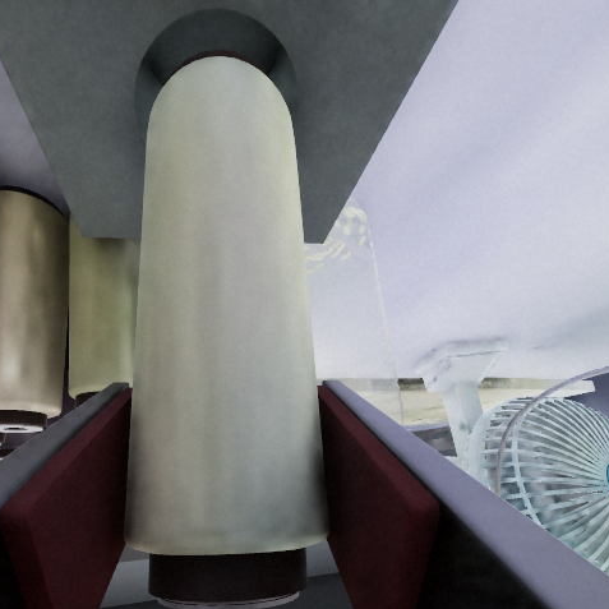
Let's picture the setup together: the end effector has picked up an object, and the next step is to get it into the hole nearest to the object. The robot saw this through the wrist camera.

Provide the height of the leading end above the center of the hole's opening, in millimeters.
3.9
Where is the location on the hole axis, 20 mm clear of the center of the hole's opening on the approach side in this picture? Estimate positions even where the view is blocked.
[221, 178]
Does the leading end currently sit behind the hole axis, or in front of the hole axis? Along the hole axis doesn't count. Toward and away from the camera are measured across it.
behind
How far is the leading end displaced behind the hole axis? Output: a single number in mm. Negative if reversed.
2.2
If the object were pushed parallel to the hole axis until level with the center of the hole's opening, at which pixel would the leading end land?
[220, 129]
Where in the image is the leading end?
[220, 139]
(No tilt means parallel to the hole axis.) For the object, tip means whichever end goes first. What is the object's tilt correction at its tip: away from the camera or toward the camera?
The tip needs 9.1° toward the camera.
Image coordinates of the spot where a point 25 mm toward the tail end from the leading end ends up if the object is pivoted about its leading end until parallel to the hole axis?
[226, 210]
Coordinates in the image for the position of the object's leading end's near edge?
[214, 49]
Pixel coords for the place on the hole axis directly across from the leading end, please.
[218, 132]
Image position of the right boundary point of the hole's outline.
[298, 114]
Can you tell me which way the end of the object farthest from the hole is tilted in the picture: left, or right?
Left
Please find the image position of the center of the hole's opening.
[217, 121]
